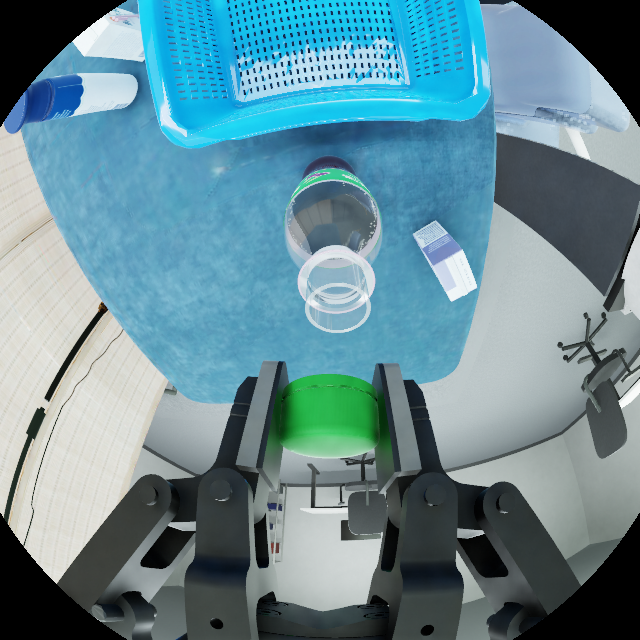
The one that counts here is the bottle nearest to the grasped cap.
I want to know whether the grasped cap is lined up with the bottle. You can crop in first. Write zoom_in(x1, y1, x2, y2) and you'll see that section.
zoom_in(180, 190, 450, 460)
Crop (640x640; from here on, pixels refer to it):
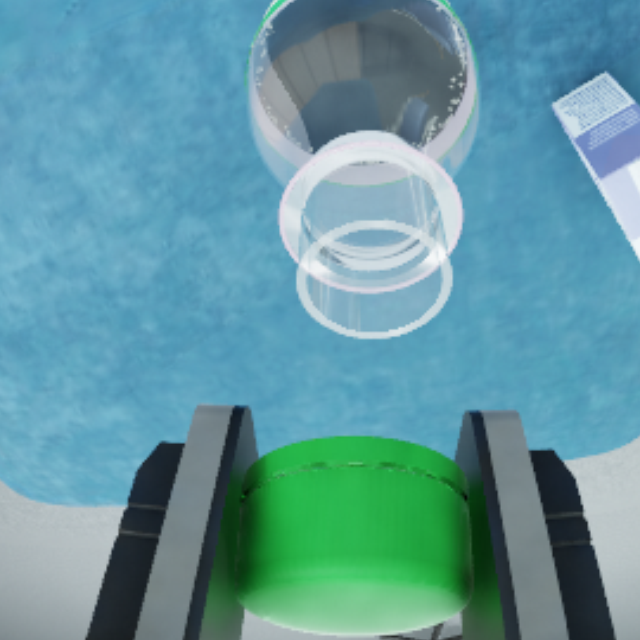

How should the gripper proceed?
Swing the grasped cap's rear end 3 degrees toward the viewer, pivoting on its leading end. Move the grasped cap 0.36 cm to the right and 1.03 cm toward the viewer. Then guide it straight on.
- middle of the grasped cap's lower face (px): (355, 493)
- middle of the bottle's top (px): (374, 284)
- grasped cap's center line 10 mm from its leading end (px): (354, 561)
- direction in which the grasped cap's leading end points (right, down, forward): [0.03, -0.72, 0.69]
